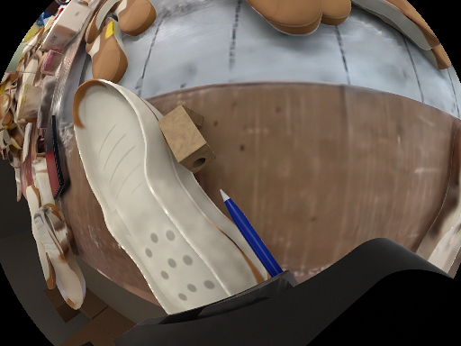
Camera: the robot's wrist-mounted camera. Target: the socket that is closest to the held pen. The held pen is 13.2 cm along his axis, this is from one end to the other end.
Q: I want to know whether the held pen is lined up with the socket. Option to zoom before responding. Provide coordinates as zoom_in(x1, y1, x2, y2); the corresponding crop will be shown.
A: zoom_in(170, 130, 270, 230)
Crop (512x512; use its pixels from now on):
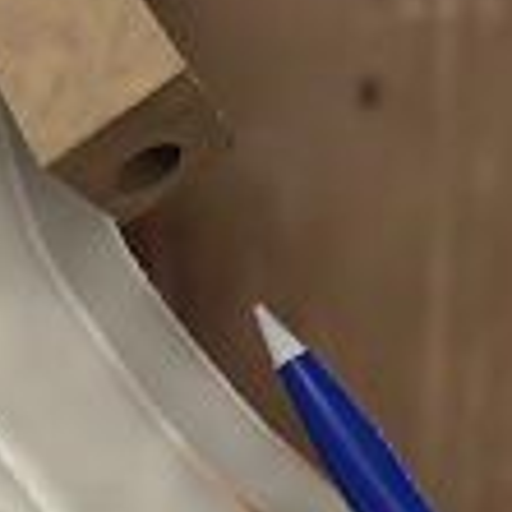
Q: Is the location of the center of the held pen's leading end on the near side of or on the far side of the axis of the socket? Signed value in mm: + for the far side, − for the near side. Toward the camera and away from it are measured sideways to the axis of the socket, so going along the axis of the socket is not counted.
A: 1.9
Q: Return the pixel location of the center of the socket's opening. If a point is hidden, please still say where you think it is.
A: (147, 169)
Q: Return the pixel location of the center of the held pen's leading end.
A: (257, 307)
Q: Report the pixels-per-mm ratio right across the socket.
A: 7.8
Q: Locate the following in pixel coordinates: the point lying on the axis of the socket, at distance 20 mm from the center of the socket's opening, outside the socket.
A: (226, 296)
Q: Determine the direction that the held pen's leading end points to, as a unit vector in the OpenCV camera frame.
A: [-0.54, -0.78, 0.31]
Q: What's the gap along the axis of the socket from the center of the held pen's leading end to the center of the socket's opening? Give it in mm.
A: 22.6 mm
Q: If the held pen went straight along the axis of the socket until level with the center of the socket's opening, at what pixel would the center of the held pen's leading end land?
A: (167, 164)
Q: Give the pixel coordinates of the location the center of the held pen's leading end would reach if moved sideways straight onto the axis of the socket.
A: (238, 314)
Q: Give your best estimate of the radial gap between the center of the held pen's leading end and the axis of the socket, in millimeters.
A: 3.1
